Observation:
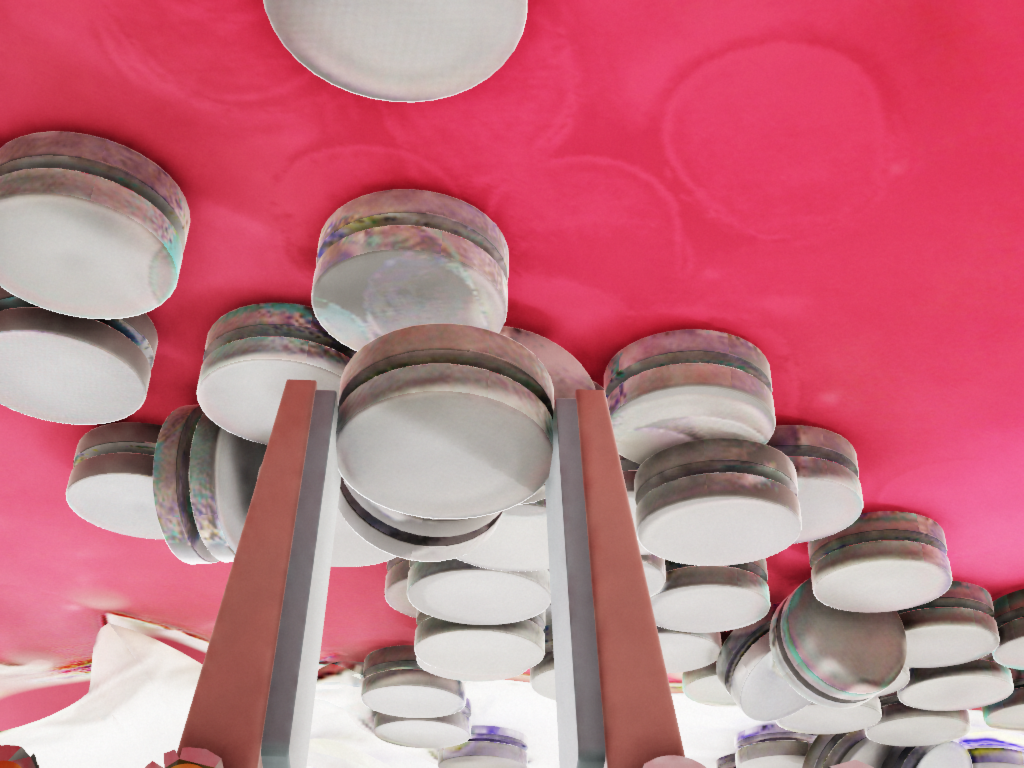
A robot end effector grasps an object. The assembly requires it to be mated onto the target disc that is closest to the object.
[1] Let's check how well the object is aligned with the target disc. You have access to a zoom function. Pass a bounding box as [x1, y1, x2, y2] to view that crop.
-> [220, 110, 710, 600]
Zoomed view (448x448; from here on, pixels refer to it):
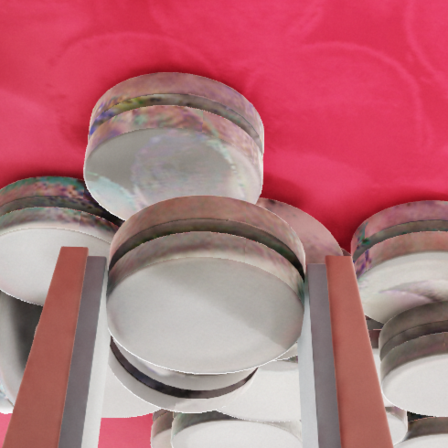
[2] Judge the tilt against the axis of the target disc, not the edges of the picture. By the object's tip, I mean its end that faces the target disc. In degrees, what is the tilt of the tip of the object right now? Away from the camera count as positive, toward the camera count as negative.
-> +7°
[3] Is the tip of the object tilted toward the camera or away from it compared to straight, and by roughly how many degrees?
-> Away from the camera, 7°
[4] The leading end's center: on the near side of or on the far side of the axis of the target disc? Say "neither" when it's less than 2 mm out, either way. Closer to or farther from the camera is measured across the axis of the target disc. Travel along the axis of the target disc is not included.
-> Near side
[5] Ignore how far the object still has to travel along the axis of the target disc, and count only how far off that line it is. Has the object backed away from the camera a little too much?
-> No
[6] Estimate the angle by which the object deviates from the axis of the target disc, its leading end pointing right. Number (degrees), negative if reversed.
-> -1
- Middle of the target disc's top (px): [173, 183]
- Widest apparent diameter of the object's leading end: 195 px
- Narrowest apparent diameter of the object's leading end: 121 px
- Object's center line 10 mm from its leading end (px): [205, 306]
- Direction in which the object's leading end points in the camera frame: [0.00, -0.78, 0.63]
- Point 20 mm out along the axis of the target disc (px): [165, 276]
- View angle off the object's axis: 52 degrees
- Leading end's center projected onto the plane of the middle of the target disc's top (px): [214, 162]
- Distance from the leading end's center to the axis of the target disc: 10.5 mm
